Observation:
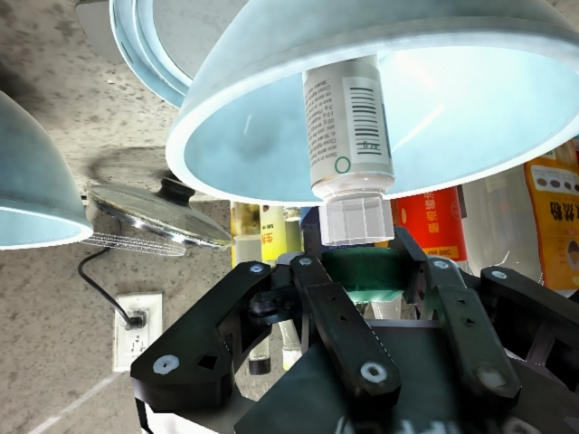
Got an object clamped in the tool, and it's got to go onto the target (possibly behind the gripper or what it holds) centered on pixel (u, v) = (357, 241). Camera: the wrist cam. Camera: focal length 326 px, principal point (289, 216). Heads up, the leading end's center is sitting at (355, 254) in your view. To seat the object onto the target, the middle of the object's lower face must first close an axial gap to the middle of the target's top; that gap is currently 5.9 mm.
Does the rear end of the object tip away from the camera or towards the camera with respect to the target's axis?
towards

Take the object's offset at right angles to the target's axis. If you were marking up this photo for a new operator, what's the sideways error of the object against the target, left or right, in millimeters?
Left, 1.9 mm

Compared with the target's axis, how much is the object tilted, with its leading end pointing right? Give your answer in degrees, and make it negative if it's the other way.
0

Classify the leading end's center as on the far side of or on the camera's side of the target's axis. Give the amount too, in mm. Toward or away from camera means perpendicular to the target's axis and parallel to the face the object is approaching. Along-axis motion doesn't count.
Unclear from this view: probably between 3.0 mm to the camera's side and 21.0 mm to the far side. A closer look or another angle would help.

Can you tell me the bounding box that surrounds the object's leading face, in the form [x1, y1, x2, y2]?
[313, 244, 397, 261]

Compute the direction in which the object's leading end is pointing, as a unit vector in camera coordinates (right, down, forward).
[-0.05, -0.95, 0.31]

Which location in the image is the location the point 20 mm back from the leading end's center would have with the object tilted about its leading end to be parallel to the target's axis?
(359, 296)

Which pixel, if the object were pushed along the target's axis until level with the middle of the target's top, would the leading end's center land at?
(353, 242)

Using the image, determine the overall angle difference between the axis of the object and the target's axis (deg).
8°
